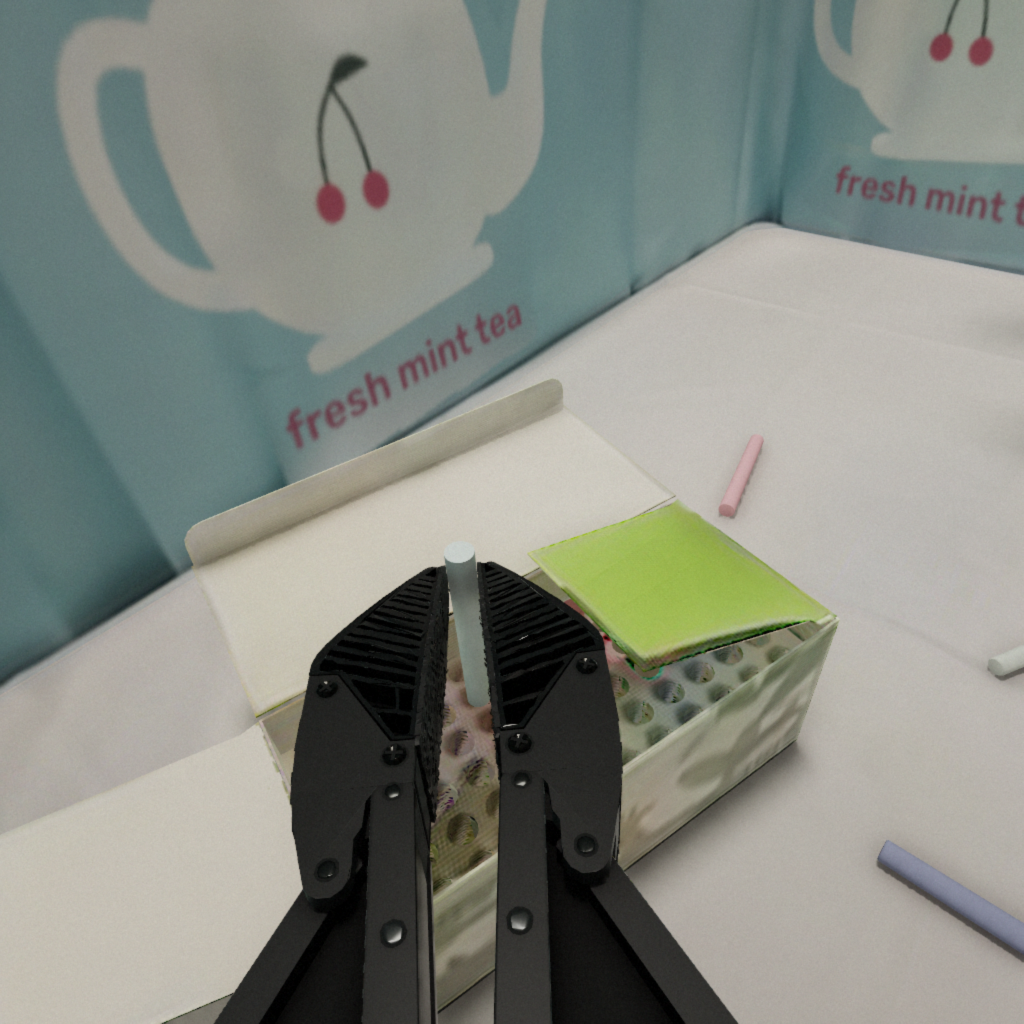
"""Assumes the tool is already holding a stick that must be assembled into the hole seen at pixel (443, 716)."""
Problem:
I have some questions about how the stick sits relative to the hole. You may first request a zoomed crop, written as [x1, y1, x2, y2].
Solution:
[400, 630, 540, 770]
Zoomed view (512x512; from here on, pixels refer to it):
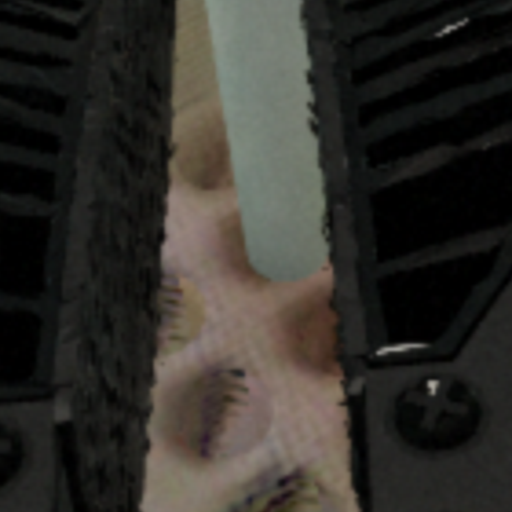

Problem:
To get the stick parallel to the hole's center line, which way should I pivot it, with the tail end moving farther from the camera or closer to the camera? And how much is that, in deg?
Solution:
1 deg farther

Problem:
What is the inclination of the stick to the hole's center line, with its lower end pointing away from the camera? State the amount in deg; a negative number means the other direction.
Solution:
1

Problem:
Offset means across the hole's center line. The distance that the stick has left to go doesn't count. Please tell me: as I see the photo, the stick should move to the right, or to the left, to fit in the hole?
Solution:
To the left

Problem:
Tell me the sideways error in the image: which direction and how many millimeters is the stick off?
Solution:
Right, 13.0 mm

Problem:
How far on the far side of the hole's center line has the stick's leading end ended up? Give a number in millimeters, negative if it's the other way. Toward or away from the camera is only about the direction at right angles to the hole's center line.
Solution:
3.2

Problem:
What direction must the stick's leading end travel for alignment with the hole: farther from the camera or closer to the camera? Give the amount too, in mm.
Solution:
3.2 mm closer

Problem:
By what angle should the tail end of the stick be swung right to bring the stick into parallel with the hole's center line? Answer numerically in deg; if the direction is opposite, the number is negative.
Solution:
-2
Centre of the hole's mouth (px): (159, 315)
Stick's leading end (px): (288, 248)
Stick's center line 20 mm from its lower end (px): (271, 119)
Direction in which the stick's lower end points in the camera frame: [0.05, 0.75, 0.66]
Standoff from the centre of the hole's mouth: 0.6 mm
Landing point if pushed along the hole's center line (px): (289, 252)
